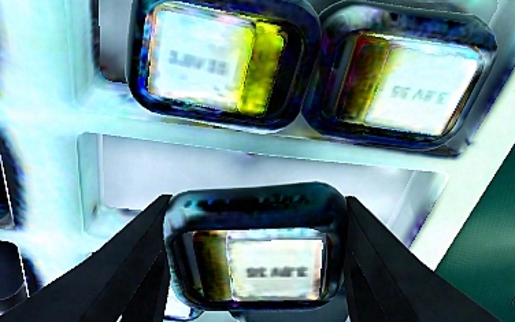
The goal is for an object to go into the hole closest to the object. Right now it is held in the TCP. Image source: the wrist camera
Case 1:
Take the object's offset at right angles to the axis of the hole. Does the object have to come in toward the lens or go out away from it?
out
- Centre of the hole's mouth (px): (254, 209)
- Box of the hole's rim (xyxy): [69, 130, 449, 270]
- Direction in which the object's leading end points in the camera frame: [0.02, -0.52, 0.85]
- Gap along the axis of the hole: 17.8 mm
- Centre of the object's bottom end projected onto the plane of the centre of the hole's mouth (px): (255, 186)
